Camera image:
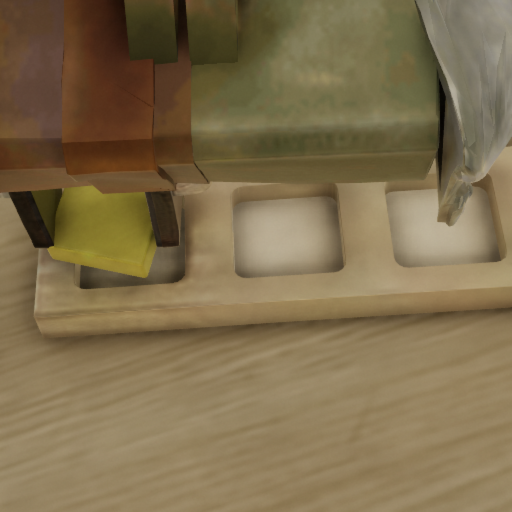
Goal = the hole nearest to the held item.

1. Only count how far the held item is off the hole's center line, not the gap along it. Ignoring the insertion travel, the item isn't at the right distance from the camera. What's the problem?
It's too far from the camera.
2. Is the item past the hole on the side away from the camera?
Yes
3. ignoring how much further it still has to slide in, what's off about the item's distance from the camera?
it's too far
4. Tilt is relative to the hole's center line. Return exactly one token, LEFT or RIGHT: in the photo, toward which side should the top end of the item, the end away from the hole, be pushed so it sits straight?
RIGHT
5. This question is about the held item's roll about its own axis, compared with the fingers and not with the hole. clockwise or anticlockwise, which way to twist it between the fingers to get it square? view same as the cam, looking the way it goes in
anticlockwise
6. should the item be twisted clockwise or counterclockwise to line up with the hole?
counterclockwise
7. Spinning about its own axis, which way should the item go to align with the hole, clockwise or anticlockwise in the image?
It should go anticlockwise.
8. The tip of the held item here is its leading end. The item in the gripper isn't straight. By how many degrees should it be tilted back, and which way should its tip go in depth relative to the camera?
8°, tip toward the camera
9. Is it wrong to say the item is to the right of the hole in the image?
Yes
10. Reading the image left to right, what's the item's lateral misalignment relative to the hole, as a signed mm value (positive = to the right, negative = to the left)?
-4.6 mm
